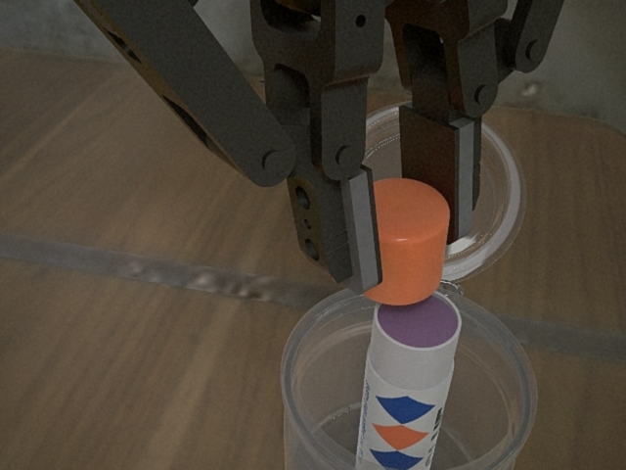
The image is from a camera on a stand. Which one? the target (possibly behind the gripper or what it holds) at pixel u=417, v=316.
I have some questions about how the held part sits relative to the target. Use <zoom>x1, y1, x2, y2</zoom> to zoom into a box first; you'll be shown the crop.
<zoom>310, 140, 540, 370</zoom>
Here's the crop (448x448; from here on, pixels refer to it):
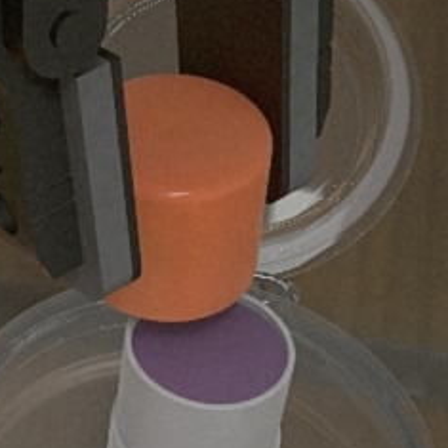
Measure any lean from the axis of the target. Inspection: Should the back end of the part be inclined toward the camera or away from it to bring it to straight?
The back end should be inclined 3° away from the camera.
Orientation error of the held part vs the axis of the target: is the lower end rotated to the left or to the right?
Right
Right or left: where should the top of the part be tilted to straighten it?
right
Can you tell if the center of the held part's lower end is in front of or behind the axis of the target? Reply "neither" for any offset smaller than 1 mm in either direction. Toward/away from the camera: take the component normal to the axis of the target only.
Behind
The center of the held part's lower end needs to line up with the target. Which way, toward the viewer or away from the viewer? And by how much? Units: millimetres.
11 mm toward
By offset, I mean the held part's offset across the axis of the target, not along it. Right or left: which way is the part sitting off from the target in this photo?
left
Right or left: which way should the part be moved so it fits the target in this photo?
right
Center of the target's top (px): (209, 342)
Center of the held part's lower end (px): (165, 254)
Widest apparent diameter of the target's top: 172 px
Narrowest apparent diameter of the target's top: 123 px
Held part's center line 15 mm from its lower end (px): (171, 181)
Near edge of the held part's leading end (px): (154, 321)
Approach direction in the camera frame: [-0.01, 0.76, 0.65]
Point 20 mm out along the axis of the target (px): (226, 243)
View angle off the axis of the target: 44°
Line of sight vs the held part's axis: 44°
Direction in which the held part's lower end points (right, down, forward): [0.03, 0.73, 0.68]
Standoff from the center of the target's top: 6 mm
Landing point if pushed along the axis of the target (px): (162, 284)
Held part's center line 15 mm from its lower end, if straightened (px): (175, 178)
